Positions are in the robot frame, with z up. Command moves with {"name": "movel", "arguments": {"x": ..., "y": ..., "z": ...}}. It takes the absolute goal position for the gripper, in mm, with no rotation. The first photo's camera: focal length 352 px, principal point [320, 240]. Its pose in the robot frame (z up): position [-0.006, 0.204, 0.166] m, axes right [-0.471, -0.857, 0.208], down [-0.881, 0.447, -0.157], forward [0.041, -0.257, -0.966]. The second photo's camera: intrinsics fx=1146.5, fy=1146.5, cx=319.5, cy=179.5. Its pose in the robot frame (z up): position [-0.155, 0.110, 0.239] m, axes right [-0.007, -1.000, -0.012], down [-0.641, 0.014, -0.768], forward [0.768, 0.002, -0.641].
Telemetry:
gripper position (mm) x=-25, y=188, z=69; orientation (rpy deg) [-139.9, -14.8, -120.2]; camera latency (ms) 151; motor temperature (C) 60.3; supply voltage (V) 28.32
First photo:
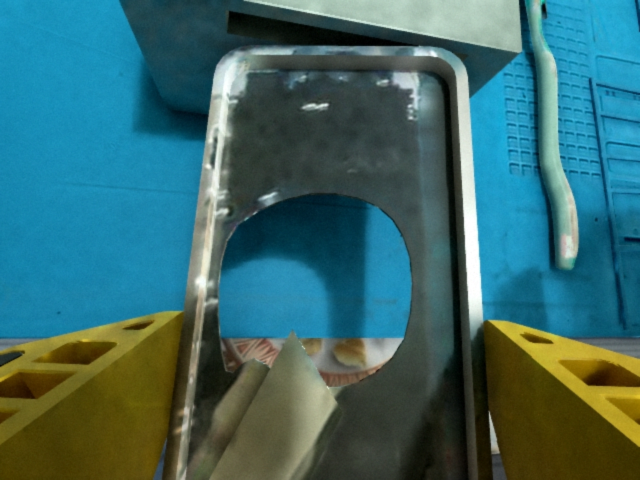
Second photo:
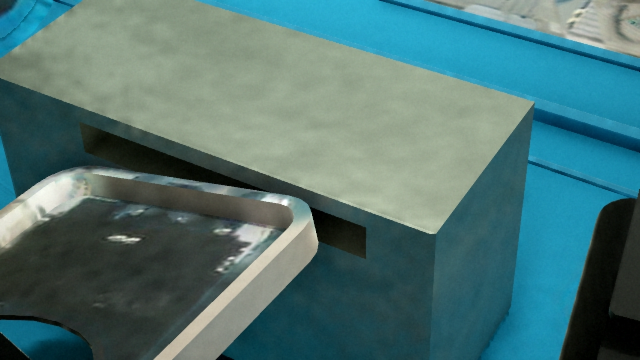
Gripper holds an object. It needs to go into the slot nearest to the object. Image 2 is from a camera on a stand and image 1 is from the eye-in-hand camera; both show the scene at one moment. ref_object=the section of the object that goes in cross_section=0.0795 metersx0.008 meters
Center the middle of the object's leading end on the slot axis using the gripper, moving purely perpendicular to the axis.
{"name": "movel", "arguments": {"x": -27, "y": 185, "z": 70}}
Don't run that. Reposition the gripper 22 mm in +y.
{"name": "movel", "arguments": {"x": -25, "y": 210, "z": 69}}
